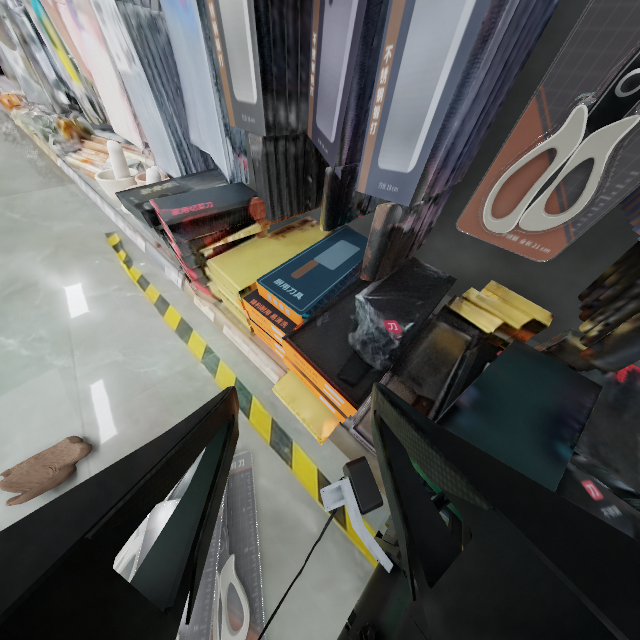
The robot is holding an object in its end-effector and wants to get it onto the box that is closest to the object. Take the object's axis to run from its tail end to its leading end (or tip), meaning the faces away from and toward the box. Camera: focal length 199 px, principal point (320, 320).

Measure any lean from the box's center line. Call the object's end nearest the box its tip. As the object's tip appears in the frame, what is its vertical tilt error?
Tip tilted down
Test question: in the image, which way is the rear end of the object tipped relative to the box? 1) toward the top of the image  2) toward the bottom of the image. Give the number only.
1
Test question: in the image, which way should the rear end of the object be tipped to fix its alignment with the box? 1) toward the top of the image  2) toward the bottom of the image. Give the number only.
2
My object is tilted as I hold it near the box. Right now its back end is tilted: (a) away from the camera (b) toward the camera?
b
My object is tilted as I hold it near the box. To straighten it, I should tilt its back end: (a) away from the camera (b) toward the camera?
a
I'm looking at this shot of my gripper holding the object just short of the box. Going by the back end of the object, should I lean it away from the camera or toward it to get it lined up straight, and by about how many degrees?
Away from the camera, 1.6°
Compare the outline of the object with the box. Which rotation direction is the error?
Clockwise
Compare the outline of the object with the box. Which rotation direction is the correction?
Counterclockwise
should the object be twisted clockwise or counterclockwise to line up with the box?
counterclockwise
